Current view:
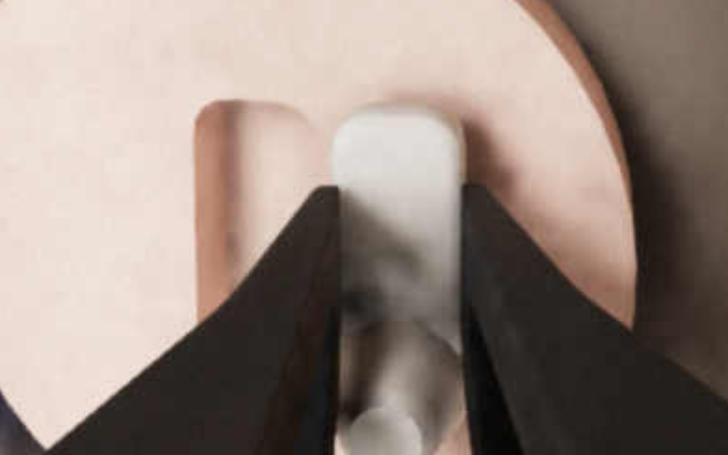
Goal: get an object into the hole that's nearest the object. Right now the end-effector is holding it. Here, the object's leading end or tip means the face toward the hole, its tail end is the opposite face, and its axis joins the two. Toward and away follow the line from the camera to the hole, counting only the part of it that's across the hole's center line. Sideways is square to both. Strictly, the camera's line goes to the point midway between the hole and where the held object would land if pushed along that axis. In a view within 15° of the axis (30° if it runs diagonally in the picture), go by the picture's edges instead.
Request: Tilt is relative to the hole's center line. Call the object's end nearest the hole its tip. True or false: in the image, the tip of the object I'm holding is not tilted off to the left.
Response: False

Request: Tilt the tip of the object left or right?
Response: Right

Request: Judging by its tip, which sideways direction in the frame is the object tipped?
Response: Left

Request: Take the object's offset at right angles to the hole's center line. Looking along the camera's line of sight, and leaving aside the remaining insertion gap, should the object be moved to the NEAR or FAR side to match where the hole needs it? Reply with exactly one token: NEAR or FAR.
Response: FAR

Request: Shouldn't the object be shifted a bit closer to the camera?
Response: No

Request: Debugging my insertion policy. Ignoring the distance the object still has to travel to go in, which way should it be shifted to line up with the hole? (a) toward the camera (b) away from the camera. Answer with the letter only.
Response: b

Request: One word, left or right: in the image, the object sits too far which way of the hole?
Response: right

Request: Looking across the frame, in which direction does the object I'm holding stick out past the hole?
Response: To the right.
